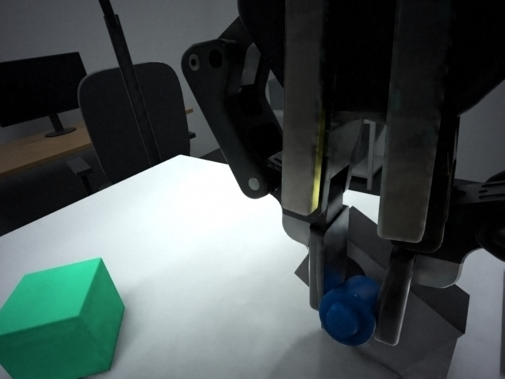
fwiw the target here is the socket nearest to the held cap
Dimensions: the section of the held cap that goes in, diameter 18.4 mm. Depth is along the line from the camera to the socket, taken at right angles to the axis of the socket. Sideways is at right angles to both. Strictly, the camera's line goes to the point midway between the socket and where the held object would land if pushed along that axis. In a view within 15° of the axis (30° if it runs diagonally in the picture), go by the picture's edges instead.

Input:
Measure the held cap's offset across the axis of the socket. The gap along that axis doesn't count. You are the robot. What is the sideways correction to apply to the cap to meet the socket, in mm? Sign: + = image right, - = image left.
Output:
-11.1 mm
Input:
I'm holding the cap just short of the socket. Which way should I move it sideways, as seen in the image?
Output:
Left.
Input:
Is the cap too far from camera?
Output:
No
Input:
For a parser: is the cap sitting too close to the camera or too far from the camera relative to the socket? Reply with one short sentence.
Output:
It is too close to the camera.
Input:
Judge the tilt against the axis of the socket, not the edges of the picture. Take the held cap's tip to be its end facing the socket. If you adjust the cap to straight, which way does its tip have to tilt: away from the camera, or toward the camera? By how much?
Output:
Toward the camera, 13.1 degrees
